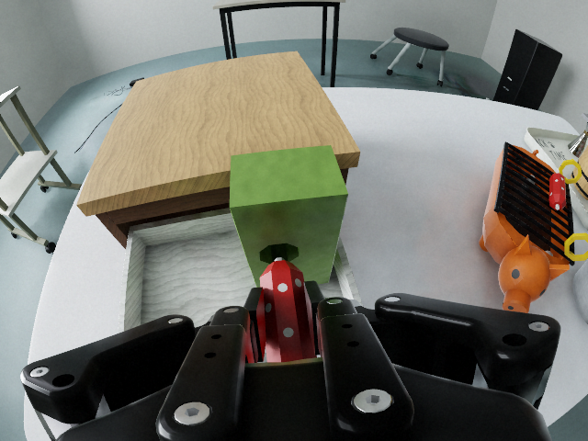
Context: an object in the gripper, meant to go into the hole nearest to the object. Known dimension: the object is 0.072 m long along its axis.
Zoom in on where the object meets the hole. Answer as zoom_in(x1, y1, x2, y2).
zoom_in(160, 210, 350, 400)
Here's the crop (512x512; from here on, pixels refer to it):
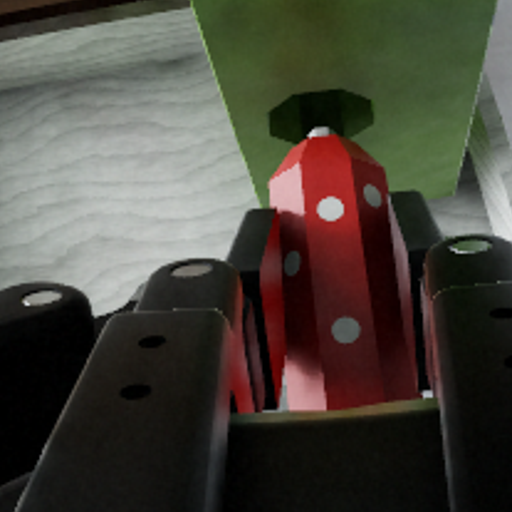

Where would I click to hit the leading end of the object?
(321, 133)

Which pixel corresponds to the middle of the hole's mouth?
(321, 119)

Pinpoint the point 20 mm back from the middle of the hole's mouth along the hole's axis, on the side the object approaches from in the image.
(331, 207)

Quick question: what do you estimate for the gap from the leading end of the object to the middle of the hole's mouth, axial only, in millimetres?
5.1 mm

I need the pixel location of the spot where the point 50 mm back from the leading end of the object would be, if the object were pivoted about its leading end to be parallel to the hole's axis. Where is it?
(353, 381)

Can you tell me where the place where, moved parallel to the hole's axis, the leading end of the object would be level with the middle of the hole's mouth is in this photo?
(319, 111)

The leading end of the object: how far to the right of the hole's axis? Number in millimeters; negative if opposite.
-0.2

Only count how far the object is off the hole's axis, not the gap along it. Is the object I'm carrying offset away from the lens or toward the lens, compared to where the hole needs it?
It's offset toward the lens.

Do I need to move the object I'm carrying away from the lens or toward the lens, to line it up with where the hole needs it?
I need to move it away from the lens.

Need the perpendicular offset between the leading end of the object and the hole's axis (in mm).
3.3 mm
